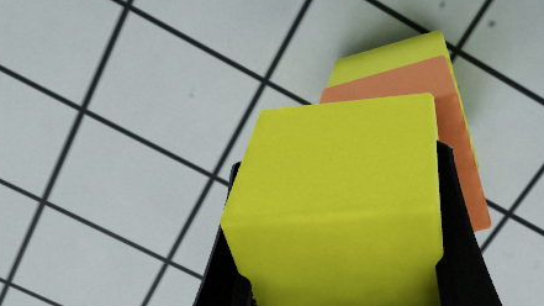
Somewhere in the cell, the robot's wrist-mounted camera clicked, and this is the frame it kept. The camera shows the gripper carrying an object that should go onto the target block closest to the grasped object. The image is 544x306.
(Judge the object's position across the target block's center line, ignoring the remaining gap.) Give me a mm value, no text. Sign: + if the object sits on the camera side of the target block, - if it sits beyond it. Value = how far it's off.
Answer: 6

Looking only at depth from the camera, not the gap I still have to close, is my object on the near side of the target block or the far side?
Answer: It's on the near side.

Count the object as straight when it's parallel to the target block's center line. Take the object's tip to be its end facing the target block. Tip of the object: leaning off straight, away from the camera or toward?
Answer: Toward

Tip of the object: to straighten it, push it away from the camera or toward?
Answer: Away

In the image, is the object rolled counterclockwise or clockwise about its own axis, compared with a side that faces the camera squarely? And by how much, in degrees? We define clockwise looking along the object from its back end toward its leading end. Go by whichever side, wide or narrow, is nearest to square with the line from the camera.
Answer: Counterclockwise, 15 deg

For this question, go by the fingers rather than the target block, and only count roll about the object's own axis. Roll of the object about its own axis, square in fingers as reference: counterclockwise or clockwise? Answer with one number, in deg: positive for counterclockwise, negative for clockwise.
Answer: -1

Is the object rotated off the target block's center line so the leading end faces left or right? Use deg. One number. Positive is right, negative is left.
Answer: 1

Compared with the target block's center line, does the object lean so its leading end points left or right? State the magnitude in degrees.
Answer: Right, 1 deg

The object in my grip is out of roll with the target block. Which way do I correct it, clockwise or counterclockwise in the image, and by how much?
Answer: Counterclockwise, by 9°.

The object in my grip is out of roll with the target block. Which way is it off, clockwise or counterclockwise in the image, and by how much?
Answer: Clockwise, by 9°.
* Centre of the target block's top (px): [402, 183]
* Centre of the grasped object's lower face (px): [359, 170]
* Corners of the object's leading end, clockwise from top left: [258, 107], [433, 89], [448, 226], [297, 237]
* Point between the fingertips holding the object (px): [350, 168]
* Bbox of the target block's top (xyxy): [306, 92, 493, 264]
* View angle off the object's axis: 37 deg
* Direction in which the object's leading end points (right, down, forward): [0.05, -0.59, 0.81]
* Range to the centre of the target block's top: 14.8 cm
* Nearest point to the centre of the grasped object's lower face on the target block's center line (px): [403, 196]
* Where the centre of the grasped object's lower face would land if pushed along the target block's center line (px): [360, 157]
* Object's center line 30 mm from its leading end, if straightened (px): [351, 243]
